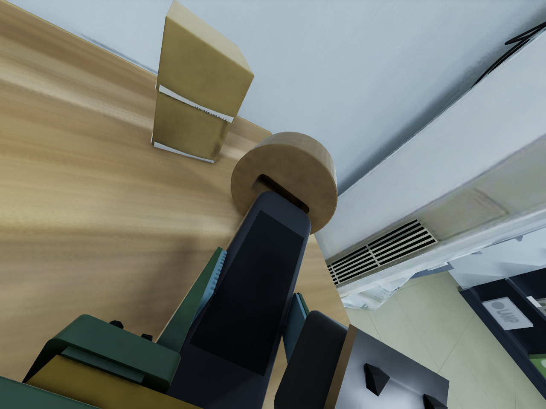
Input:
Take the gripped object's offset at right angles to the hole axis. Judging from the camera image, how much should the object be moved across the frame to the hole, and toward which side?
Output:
8 mm toward the left
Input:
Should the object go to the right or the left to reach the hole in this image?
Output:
The left
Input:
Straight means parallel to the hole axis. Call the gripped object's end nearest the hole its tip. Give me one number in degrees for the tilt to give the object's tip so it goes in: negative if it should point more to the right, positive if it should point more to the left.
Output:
+2°
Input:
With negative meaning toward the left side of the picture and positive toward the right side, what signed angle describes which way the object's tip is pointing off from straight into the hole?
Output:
+2°
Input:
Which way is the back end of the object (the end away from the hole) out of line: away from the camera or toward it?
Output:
Away from the camera
